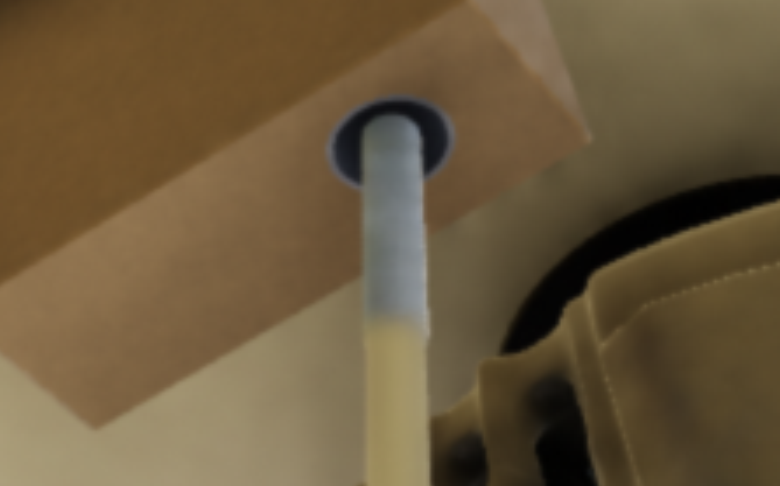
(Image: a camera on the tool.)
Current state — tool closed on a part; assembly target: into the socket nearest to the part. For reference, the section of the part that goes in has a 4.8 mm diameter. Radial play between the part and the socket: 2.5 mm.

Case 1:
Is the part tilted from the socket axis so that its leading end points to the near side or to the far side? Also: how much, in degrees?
far side, 6 degrees
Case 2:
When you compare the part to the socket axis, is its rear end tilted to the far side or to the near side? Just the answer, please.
near side
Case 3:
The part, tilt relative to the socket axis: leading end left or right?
right
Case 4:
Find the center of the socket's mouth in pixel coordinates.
(391,145)
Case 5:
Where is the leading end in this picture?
(391,132)
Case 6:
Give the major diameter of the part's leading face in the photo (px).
58 px
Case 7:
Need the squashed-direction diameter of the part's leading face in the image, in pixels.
46 px
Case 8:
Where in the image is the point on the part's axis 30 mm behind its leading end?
(396,397)
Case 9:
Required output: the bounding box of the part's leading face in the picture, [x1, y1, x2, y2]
[362, 109, 420, 155]
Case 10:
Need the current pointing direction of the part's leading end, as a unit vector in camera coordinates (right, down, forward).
[0.04, -0.49, 0.87]
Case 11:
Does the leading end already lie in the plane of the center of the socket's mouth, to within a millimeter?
yes
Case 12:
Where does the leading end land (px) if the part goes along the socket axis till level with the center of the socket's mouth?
(389,126)
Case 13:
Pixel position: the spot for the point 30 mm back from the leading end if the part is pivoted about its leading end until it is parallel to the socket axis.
(462,415)
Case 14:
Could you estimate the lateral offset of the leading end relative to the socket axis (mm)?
2.1 mm
